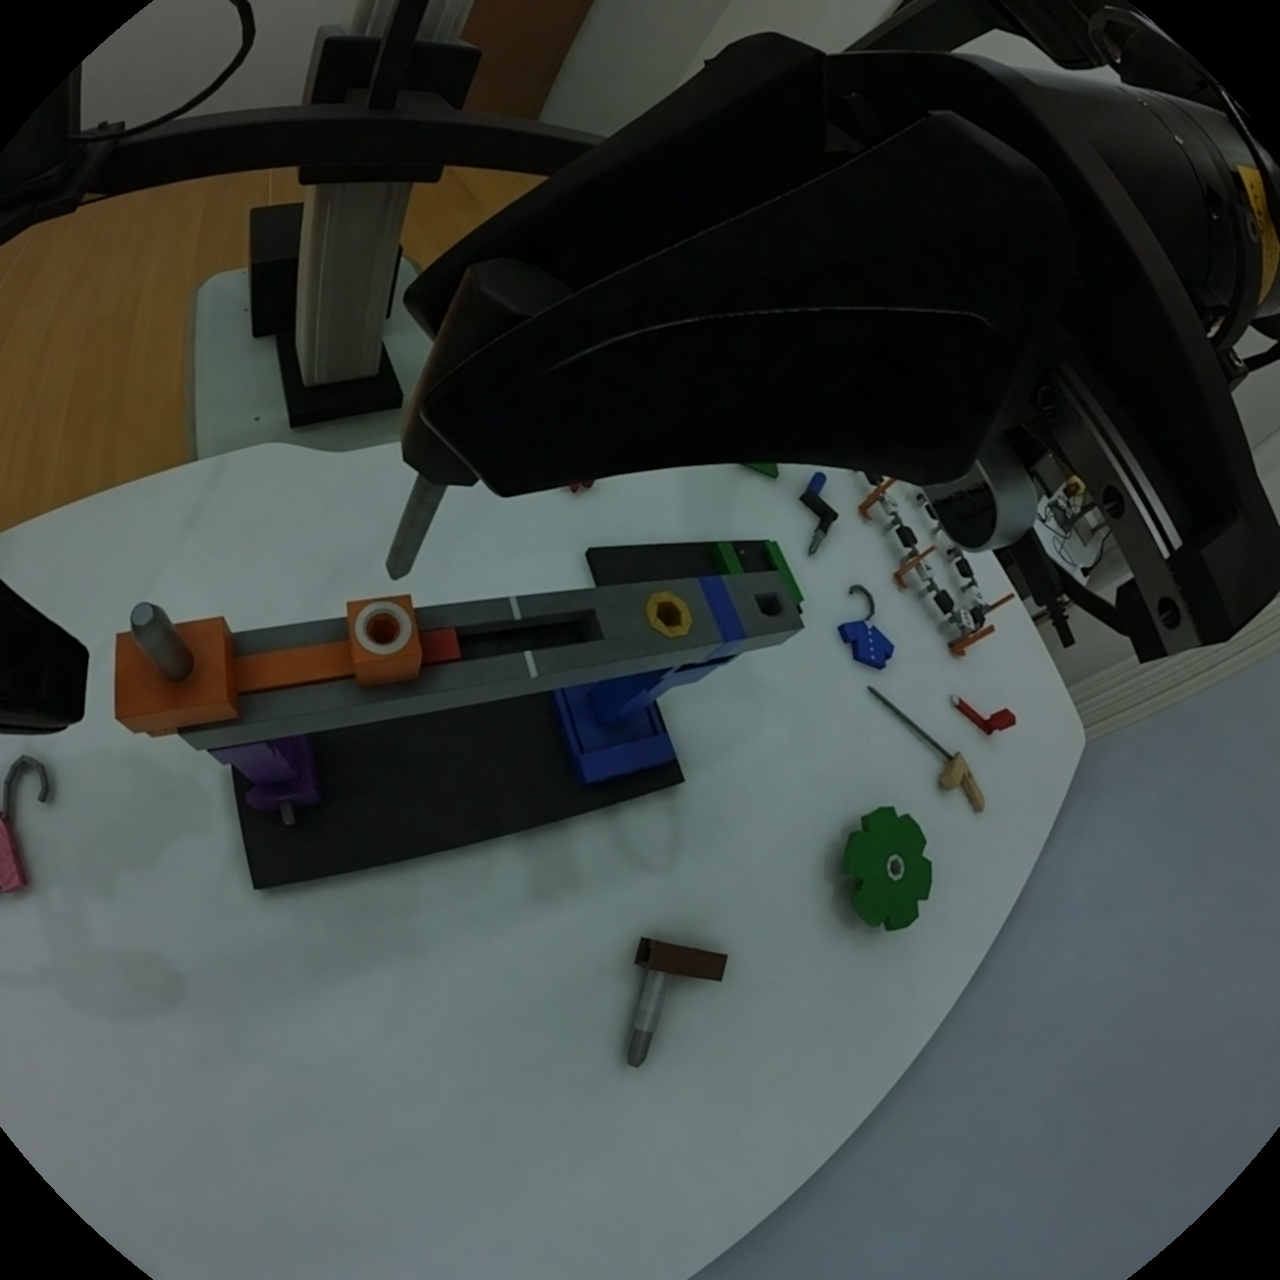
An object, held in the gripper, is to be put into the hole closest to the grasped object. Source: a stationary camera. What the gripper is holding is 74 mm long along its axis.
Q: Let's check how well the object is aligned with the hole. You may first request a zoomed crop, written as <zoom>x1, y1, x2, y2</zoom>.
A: <zoom>270, 440, 520, 690</zoom>
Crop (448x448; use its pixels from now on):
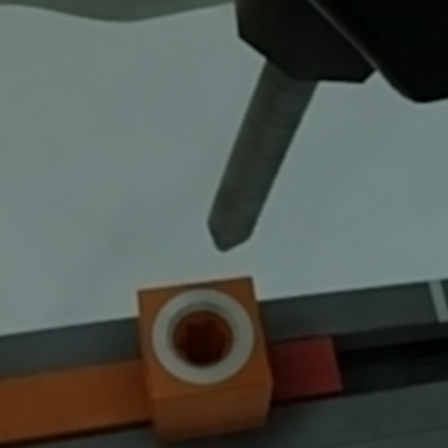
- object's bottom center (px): (222, 246)
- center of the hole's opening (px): (203, 335)
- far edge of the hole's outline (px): (204, 304)
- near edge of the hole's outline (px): (201, 367)
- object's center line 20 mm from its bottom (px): (259, 149)
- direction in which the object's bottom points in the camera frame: [-0.54, 0.43, 0.72]
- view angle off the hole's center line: 26.2 degrees
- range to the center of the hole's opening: 14.8 cm
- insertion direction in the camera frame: [-0.42, 0.42, 0.81]
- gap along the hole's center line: 24.6 mm
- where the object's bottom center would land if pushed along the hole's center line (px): (215, 334)

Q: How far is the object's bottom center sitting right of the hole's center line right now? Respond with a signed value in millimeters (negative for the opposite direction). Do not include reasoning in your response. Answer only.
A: 1.9

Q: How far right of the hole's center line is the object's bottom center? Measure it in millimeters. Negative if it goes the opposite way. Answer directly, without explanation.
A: 1.9

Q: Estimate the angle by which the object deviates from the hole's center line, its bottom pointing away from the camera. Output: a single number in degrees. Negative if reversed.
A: -1.5

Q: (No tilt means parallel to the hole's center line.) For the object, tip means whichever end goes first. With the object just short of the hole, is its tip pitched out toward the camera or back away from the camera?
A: Out toward the camera

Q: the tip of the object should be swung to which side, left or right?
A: right
